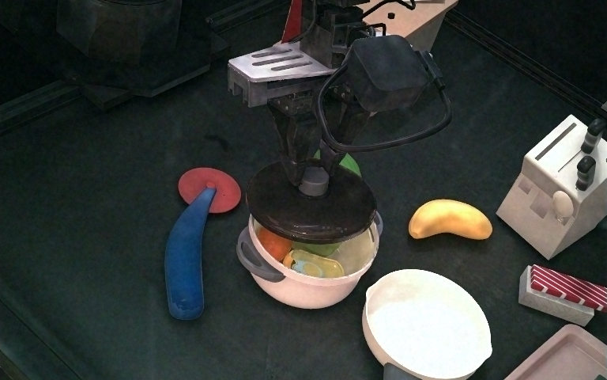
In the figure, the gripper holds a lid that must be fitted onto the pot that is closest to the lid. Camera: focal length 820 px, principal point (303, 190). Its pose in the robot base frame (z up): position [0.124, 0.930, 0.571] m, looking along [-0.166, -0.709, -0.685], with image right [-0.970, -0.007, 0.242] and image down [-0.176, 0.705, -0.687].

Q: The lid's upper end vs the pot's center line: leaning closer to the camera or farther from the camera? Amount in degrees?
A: farther, 5.6°
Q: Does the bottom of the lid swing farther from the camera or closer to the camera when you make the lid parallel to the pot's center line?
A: farther
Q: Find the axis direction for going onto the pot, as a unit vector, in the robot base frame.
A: [0.00, 0.00, -1.00]
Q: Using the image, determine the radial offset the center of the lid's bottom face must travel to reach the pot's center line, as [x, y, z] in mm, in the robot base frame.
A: [-8.1, 13.7, 0.0]
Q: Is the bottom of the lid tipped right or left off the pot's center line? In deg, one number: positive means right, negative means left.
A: 9.3
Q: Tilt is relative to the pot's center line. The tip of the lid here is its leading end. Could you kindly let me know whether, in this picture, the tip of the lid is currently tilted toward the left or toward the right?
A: The tip is tilted toward the right.
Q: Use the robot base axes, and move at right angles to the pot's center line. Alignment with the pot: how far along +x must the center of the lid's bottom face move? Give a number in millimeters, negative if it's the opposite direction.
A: -8.1
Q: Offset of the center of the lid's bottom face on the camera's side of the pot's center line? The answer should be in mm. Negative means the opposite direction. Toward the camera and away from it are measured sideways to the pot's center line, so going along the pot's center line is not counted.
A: -11.2
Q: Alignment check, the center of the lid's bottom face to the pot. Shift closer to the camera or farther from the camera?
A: closer
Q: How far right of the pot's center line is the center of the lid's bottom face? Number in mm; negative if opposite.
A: -11.3
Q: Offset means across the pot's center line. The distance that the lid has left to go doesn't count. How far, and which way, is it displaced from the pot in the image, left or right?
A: 11.3 mm left
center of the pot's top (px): (315, 226)
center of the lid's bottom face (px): (311, 202)
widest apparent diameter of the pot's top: 132 px
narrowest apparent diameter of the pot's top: 94 px
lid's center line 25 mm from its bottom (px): (314, 179)
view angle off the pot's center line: 44.7°
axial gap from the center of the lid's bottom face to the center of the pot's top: 14.7 mm
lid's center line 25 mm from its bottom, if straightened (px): (318, 182)
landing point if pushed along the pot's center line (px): (306, 213)
